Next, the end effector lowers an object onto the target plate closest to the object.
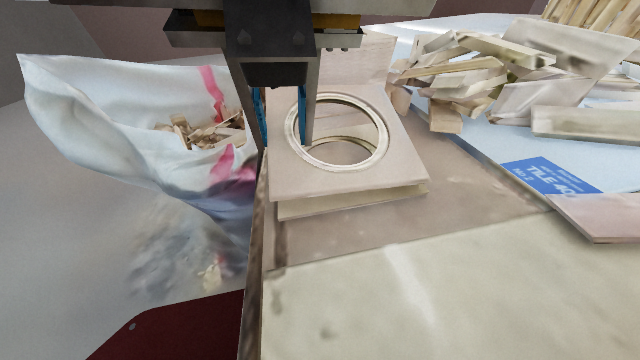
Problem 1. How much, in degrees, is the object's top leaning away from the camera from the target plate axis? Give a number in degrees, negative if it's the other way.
-16

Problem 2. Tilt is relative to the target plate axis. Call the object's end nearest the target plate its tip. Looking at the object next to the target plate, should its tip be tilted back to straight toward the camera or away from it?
Its tip should be tilted back toward the camera.

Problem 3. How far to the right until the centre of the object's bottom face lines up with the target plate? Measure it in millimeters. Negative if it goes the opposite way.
+0.2

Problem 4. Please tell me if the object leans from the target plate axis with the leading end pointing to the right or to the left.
Left

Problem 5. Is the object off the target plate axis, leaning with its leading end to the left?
Yes

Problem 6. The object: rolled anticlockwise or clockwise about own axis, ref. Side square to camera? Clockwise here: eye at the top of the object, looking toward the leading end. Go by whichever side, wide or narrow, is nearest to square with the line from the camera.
Anticlockwise
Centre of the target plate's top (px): [337, 158]
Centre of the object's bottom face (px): [337, 131]
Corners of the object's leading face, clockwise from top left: [265, 90], [378, 87], [428, 183], [270, 202]
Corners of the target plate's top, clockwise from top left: [277, 137], [373, 122], [430, 192], [276, 219]
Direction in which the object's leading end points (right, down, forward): [-0.09, 0.50, 0.86]
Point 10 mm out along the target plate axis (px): [337, 150]
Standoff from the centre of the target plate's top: 31.5 mm
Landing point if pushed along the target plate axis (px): [337, 159]
